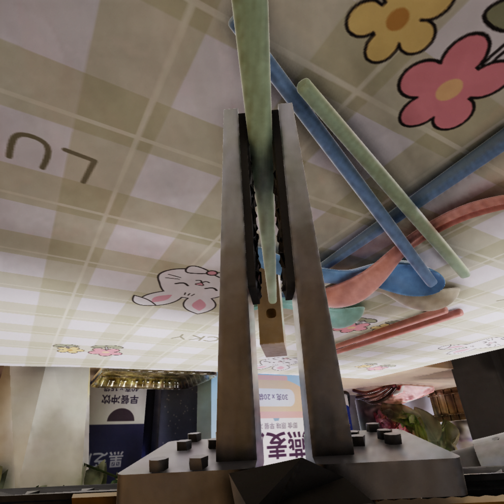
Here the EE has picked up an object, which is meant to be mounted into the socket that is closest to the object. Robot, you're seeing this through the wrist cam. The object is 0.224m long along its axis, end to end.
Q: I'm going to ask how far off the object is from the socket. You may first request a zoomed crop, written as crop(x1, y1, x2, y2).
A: crop(200, 250, 300, 350)
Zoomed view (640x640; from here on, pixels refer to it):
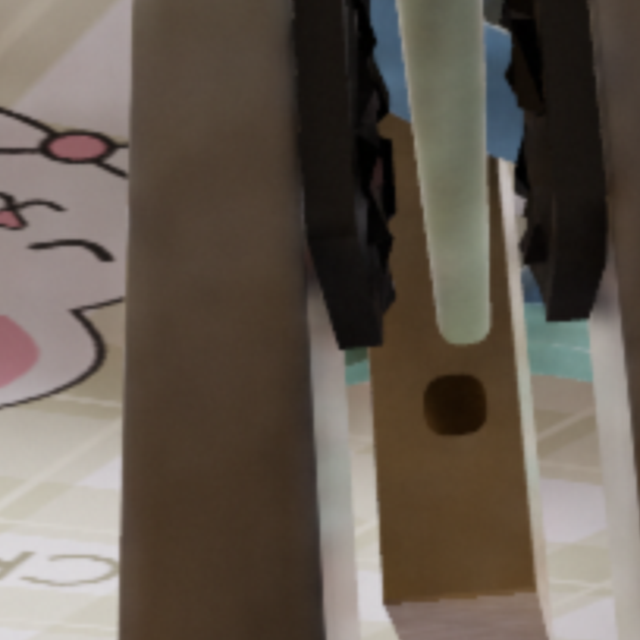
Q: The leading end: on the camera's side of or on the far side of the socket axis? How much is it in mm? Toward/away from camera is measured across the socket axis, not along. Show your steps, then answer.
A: Leading end at [464, 323], socket at [455, 404]
Gap along the axis ≈ 17.7 mm
Pushed straight in, it lands at [479, 383]
Its miss has a component of 14.1 px away from the camera
Scale that way ≈ 9.5 px/mm
Offset = 14.1 / 9.5 = 1.5 mm
So: Far side, 1.5 mm
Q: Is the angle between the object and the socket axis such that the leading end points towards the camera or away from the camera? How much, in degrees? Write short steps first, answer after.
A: Leading end at [464, 323]
50 mm back along its center line: [446, 94]
If it were straight, that would be at [407, 93]
The difference has a component of 9.9 px towards the camera
At about 11.85 px/mm, that's 9.9 / 11.85 = 0.8 mm
Its back end leans asin(0.8 / 50) = 1° that way, so its leading end points away from the camera
So: Away, 1°
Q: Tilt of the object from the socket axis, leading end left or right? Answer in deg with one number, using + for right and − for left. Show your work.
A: Leading end at [464, 323]
50 mm back along its center line: [446, 94]
If it were straight, that would be at [407, 93]
The difference has a component of 37.7 px right
At about 13.17 px/mm, that's 37.7 / 13.17 = 2.9 mm
Its back end leans asin(2.9 / 50) = 3° that way, so its leading end points left
So: -3
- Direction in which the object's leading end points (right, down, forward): [0.08, 0.46, 0.88]
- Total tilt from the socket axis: 3°
